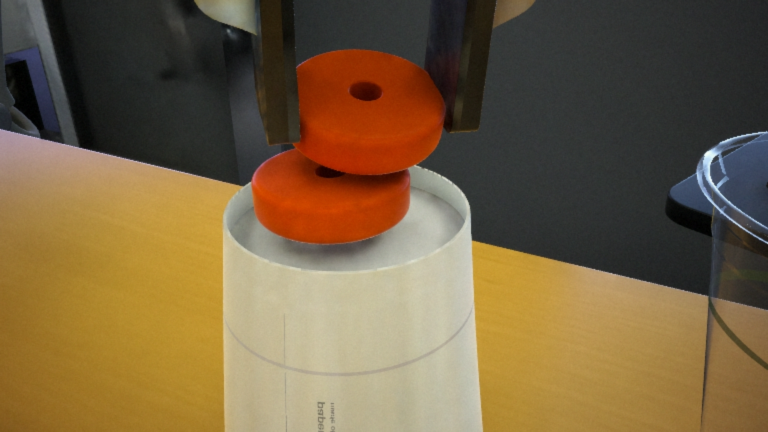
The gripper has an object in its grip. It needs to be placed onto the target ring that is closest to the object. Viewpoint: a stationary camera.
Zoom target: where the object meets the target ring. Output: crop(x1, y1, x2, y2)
crop(150, 0, 570, 420)
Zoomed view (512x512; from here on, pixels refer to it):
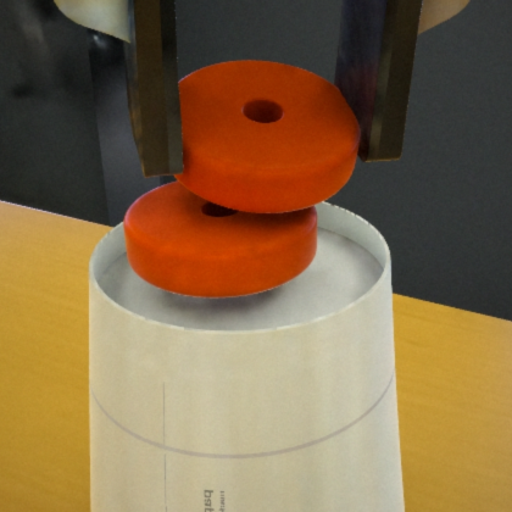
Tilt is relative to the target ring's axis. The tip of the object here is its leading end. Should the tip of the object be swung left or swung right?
It should be swung right.
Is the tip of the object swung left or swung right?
It's swung left.
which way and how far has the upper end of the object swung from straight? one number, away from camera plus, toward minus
-17°
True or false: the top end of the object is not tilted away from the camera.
True
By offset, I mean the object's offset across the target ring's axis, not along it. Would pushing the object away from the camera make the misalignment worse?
Yes
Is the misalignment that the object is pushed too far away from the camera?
Yes
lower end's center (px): [258, 152]
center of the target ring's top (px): [221, 207]
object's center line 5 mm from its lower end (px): [260, 131]
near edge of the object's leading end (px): [260, 217]
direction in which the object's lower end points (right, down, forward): [-0.10, 0.70, 0.71]
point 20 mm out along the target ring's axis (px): [216, 106]
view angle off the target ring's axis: 66°
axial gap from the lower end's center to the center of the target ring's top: 9.0 mm
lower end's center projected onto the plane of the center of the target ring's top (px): [259, 195]
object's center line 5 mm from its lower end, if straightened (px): [258, 128]
